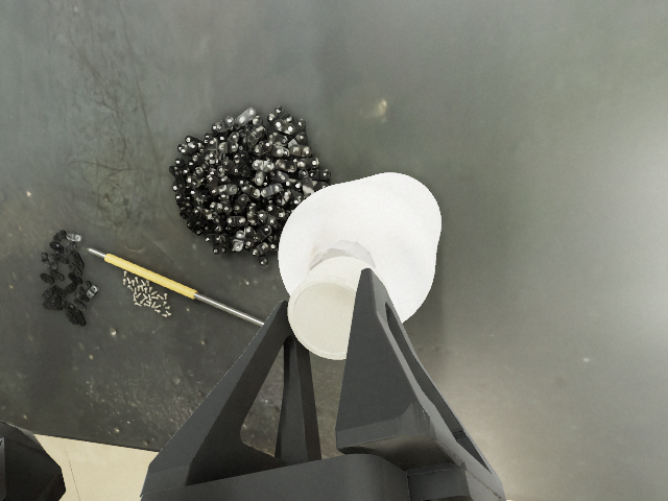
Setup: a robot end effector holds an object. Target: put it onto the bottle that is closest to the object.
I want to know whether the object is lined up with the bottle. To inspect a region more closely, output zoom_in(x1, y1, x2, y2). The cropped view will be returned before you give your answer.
zoom_in(310, 230, 460, 380)
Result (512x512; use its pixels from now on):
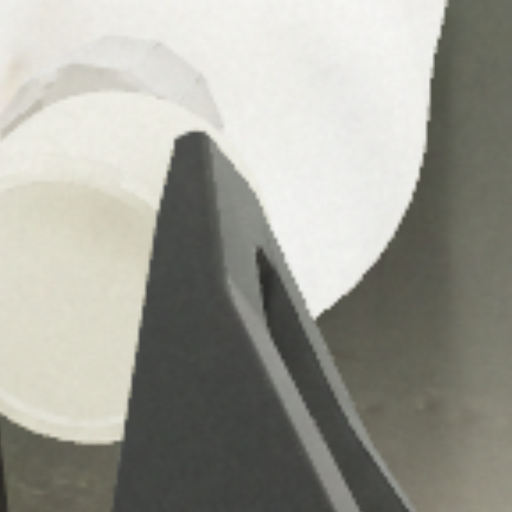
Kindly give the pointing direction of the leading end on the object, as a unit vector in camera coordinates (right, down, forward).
[0.30, -0.23, 0.93]
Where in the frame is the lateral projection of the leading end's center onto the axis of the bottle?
[59, 203]
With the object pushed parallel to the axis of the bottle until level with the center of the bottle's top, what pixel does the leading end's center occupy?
[151, 194]
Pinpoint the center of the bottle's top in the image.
[91, 169]
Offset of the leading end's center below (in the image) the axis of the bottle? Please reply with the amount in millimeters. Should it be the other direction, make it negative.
3.1
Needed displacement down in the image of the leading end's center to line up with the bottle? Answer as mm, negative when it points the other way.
-3.1
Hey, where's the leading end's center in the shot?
[124, 231]
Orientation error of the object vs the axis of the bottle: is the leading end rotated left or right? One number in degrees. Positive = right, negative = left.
1
